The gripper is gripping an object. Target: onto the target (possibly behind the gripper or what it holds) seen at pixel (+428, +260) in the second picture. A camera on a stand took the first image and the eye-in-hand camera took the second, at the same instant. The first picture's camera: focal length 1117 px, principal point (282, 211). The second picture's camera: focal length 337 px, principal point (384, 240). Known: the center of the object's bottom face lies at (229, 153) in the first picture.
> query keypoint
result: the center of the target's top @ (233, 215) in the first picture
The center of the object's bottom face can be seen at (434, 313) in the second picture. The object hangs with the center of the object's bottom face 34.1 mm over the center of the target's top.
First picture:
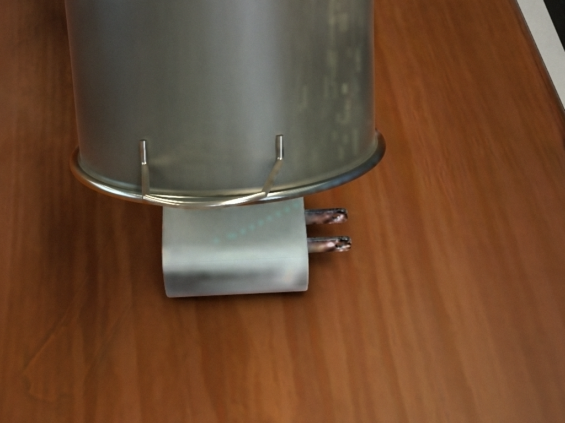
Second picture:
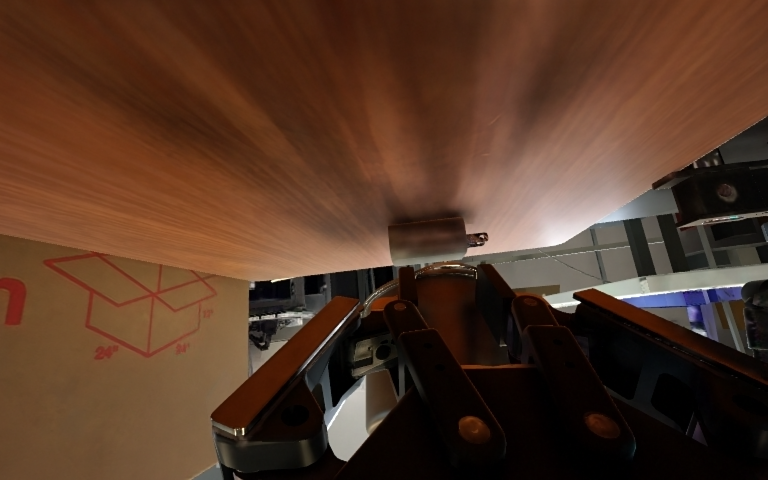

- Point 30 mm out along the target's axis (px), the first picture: (229, 151)
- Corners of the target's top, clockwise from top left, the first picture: (162, 185), (302, 179), (308, 246), (160, 253)
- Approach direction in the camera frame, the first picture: [0.01, 0.67, 0.74]
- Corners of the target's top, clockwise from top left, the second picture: (390, 260), (468, 251), (461, 260), (393, 267)
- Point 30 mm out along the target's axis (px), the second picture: (434, 306)
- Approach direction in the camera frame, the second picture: [-0.09, -0.97, 0.24]
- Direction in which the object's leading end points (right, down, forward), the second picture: [-0.03, -0.75, 0.66]
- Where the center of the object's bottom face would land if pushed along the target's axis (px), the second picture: (428, 261)
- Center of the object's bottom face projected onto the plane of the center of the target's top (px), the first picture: (233, 226)
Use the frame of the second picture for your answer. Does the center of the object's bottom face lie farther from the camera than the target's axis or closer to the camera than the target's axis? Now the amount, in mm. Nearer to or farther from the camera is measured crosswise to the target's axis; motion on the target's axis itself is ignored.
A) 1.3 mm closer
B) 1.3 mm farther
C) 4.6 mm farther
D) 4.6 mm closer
C
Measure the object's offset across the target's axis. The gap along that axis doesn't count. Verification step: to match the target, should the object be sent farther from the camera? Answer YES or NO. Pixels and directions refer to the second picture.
NO
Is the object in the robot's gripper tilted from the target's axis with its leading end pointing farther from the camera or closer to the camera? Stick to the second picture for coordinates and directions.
Farther
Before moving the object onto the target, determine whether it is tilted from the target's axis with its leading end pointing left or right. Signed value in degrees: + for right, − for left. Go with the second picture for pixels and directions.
-1
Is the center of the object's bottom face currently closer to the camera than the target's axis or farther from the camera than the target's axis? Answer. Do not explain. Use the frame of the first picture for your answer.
Closer
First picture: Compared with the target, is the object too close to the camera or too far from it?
Too close
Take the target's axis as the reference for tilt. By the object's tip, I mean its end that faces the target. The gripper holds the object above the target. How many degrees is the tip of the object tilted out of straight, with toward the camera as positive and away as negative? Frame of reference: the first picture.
+28°
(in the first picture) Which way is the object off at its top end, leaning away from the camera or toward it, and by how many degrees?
Away from the camera, 28°
